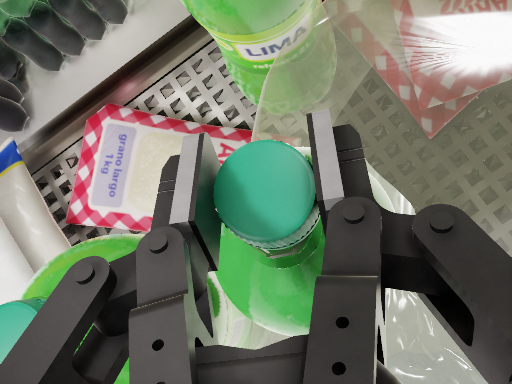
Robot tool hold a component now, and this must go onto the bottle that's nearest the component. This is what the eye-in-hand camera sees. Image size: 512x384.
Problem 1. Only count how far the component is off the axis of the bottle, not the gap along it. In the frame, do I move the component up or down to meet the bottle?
down

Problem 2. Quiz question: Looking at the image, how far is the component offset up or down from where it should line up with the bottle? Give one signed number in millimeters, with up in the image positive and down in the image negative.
+3 mm

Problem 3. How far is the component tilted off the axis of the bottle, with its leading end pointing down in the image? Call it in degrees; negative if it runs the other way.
2
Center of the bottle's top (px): [273, 222]
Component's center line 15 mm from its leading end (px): [264, 190]
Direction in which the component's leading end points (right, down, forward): [0.20, 0.20, 0.96]

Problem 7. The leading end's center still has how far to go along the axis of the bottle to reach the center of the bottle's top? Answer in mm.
Can't tell exactly when looking along the axis: probably 24 to 45 mm. A side view would help.
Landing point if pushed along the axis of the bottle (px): [288, 212]
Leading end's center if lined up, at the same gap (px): [256, 211]
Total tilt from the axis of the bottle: 2 degrees
